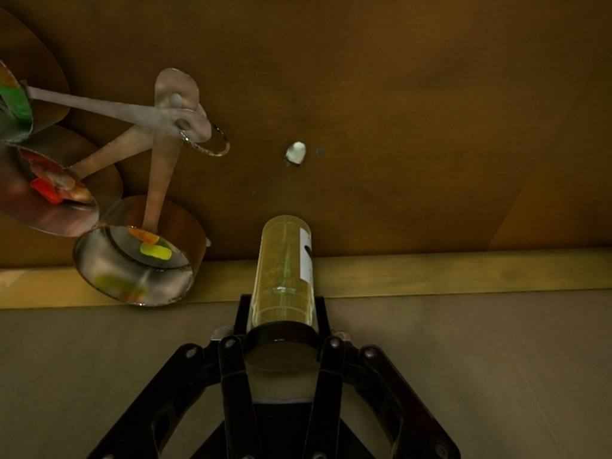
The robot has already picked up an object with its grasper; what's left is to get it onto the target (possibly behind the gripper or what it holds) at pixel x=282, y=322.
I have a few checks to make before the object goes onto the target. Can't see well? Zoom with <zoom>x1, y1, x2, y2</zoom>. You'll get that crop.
<zoom>240, 280, 340, 380</zoom>
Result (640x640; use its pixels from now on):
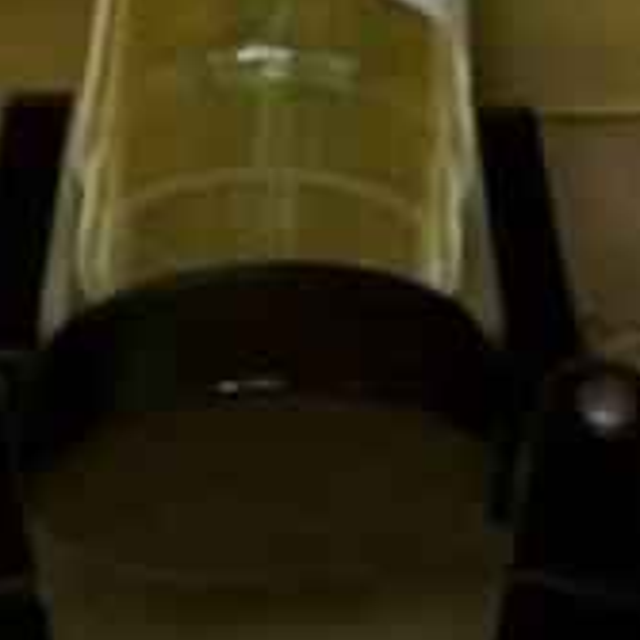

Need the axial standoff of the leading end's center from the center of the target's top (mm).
9

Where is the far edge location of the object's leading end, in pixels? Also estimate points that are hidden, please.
(260, 465)

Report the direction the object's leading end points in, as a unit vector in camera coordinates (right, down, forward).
[-0.08, -0.68, 0.73]

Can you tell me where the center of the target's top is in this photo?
(269, 272)

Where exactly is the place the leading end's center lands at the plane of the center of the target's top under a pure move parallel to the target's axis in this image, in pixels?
(269, 283)

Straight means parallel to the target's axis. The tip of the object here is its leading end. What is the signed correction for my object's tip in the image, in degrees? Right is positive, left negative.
4°

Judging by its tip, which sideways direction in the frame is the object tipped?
Left

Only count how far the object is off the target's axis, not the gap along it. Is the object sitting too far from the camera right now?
Yes

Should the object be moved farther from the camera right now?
No

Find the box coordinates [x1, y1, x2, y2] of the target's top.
[76, 166, 460, 364]

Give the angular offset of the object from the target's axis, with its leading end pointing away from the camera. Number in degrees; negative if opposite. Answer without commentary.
-1

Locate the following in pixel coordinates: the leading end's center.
(265, 370)

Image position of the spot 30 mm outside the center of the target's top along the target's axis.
(253, 585)
